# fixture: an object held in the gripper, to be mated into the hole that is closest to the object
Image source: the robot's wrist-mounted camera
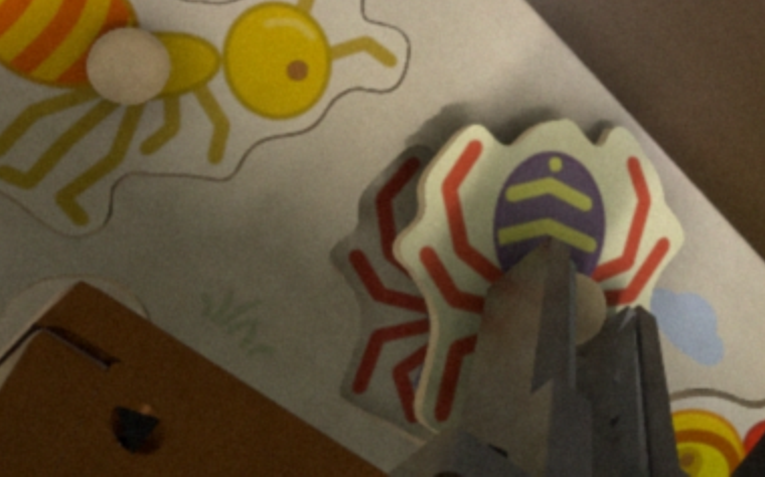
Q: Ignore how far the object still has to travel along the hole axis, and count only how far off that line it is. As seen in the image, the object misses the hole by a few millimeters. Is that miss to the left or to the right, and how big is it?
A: To the right, 8 mm
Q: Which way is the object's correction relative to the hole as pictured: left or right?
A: Left
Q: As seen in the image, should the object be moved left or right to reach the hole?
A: Left
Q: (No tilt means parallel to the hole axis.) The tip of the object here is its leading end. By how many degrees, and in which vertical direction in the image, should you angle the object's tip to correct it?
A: 16° up
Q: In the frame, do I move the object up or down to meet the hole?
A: down
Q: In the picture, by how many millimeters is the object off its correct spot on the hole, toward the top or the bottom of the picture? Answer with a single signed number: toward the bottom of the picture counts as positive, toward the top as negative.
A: -7 mm
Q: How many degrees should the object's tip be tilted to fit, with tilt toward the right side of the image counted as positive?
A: 14°
